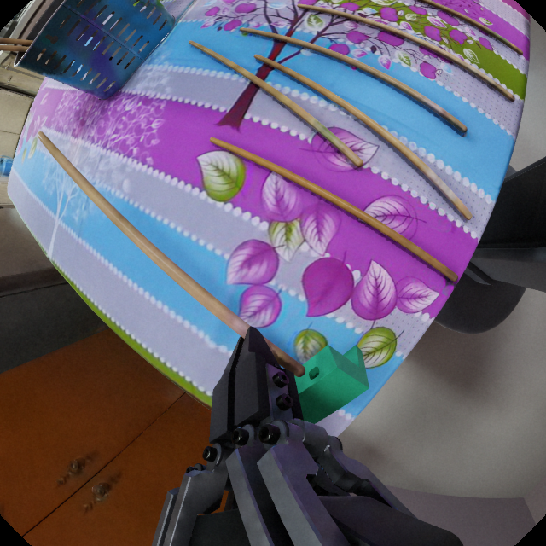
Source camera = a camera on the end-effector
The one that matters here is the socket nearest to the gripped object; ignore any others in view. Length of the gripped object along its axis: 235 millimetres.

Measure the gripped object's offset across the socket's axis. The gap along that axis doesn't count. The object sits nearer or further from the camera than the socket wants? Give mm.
Nearer, 2 mm.
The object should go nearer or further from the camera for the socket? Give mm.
Further, 2 mm.
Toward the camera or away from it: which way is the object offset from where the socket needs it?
Toward
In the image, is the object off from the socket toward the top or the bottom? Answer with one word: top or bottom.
bottom
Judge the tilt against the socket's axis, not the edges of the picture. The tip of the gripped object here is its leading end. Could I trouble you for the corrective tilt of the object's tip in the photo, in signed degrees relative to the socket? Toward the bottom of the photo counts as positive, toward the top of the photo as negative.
-4°
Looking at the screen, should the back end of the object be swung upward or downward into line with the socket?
downward
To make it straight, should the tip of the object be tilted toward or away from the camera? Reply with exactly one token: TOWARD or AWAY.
AWAY
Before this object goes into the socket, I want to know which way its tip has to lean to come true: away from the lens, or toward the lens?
Away from the lens
